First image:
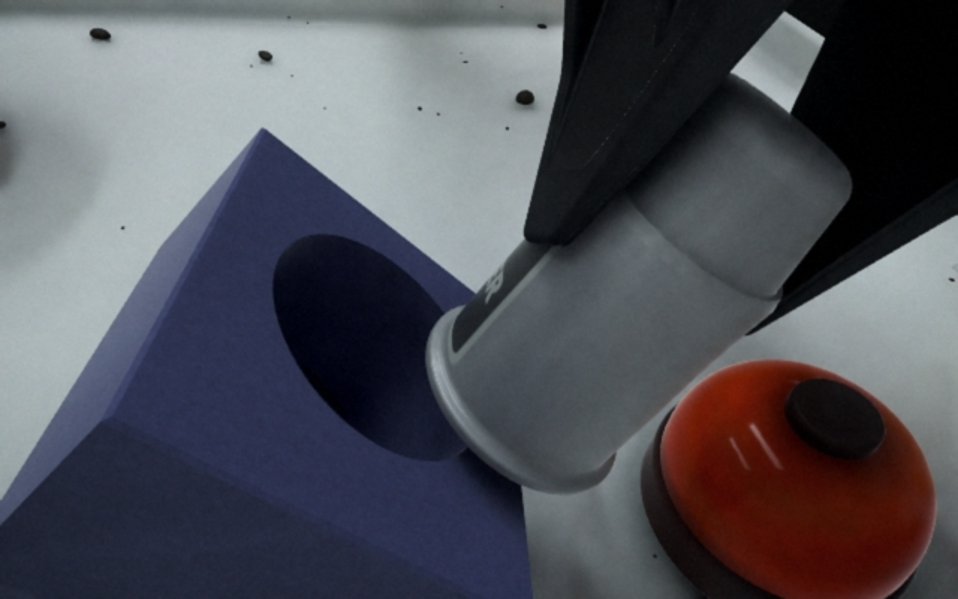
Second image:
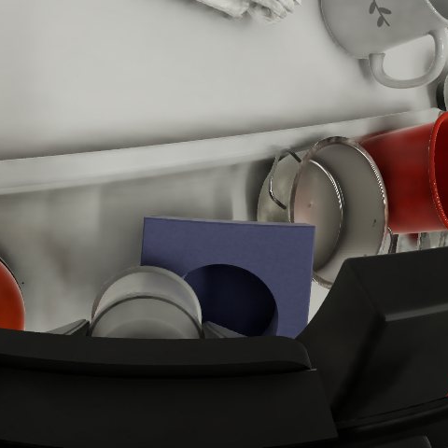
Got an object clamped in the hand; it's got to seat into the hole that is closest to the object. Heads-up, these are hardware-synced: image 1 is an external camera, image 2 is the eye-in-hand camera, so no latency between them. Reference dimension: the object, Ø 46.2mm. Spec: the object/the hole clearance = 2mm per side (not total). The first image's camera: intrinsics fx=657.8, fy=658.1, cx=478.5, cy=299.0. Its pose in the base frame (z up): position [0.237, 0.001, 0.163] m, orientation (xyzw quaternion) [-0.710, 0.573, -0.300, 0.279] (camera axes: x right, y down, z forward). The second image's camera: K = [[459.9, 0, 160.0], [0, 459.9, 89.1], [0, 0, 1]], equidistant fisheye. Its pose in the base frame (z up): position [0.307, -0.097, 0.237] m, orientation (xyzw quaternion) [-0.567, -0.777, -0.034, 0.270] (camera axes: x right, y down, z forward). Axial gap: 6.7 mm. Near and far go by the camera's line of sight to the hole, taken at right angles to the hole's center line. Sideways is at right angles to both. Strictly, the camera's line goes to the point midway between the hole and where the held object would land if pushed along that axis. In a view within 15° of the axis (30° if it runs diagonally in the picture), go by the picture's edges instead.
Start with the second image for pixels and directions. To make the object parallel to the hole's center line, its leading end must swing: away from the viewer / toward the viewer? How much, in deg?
8° toward
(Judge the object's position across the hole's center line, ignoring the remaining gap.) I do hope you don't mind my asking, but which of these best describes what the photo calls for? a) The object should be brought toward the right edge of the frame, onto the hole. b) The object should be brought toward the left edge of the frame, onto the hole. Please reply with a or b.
a
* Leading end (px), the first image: [520, 396]
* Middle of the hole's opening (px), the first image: [387, 339]
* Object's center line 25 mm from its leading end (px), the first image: [596, 318]
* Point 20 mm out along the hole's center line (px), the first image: [461, 278]
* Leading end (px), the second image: [146, 317]
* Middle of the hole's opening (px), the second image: [219, 320]
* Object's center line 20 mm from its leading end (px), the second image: [146, 328]
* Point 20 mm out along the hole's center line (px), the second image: [214, 332]
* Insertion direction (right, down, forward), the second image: [0.21, 0.25, 0.94]
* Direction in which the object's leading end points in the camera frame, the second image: [-0.02, 0.27, 0.96]
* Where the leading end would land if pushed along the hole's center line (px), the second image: [150, 314]
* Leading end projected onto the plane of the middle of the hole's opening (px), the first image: [497, 412]
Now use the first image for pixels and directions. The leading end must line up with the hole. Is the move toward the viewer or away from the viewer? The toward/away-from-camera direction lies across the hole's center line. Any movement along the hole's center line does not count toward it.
Toward
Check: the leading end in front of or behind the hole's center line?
Behind
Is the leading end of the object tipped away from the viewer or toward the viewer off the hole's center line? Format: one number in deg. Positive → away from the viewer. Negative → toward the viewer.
9
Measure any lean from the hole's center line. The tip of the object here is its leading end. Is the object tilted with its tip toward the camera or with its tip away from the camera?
It's tilted 9° with its tip away from the camera.
